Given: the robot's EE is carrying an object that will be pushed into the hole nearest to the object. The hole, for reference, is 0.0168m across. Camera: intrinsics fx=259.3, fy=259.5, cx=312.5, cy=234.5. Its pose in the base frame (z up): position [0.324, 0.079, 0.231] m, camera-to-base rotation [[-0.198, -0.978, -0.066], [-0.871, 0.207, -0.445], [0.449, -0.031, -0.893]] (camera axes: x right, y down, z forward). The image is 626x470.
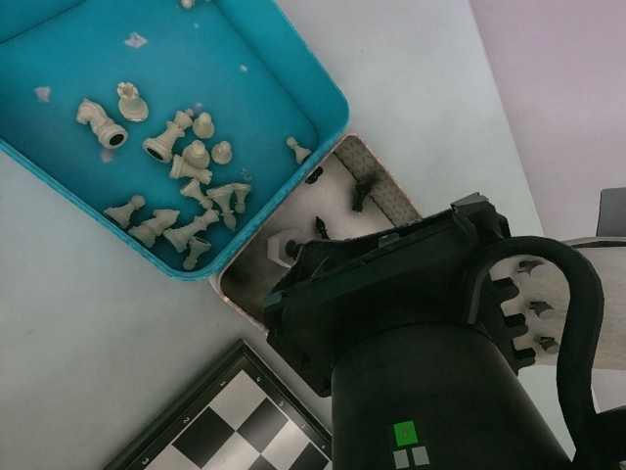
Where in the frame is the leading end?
[300, 253]
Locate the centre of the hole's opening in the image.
[294, 248]
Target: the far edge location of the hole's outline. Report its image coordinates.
[304, 249]
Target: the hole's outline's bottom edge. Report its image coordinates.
[294, 259]
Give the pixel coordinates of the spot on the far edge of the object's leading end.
[308, 253]
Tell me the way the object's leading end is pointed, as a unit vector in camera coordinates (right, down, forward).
[-0.50, 0.04, 0.86]
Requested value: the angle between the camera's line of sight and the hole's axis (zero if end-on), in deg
23
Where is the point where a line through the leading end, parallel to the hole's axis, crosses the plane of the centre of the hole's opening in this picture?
[299, 253]
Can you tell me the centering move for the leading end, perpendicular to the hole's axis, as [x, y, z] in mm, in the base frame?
[4.4, 3.5, 0.0]
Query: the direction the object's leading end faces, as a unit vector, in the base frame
[0.01, 0.06, -1.00]
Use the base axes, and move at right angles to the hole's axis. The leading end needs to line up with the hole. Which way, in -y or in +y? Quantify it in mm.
3.5 mm +y
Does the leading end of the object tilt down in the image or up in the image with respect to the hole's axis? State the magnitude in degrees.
Hard to tell from this view: probably between 17 degrees up and 14 degrees down. A closer look or another angle would help.
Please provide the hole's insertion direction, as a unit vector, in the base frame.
[0.00, 0.00, -1.00]
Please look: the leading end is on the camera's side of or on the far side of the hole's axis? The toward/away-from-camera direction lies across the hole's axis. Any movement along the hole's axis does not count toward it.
far side
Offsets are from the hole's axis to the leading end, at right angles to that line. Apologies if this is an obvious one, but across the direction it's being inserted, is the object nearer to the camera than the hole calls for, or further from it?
further
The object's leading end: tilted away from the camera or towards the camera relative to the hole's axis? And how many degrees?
Unclear from this view: somewhere between 9 degrees towards and 22 degrees away. I'd look again from closer, or from another side.
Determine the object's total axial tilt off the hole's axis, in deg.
4
